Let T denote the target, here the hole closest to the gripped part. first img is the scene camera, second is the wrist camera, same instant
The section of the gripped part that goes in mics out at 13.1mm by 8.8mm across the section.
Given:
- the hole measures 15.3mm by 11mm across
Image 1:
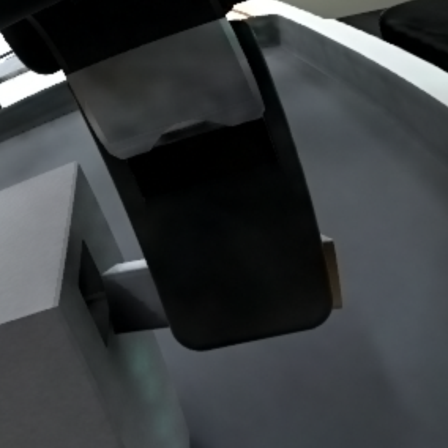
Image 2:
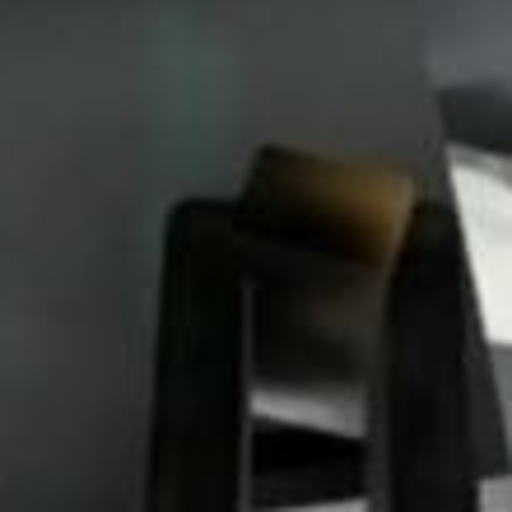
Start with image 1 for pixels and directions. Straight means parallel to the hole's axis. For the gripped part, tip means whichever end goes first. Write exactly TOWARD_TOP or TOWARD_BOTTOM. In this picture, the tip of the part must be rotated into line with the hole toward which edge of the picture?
TOWARD_BOTTOM
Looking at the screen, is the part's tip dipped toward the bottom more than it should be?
No
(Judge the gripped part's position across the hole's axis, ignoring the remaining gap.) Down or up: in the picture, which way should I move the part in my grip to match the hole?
up
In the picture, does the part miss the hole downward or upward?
It misses downward in the picture.
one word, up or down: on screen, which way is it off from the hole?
down
